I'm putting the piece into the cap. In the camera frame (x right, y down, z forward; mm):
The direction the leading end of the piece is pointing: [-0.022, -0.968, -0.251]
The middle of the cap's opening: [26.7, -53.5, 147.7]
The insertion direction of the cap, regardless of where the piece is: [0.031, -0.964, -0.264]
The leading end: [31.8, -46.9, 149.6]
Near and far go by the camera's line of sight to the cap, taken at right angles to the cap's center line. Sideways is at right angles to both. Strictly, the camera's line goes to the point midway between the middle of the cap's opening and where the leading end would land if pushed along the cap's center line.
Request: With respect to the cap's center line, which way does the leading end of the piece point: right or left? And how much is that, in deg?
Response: 3° left
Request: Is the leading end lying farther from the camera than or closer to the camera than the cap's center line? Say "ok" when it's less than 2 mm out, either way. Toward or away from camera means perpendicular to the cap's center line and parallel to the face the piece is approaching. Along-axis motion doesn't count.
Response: ok
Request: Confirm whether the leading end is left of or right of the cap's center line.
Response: Right
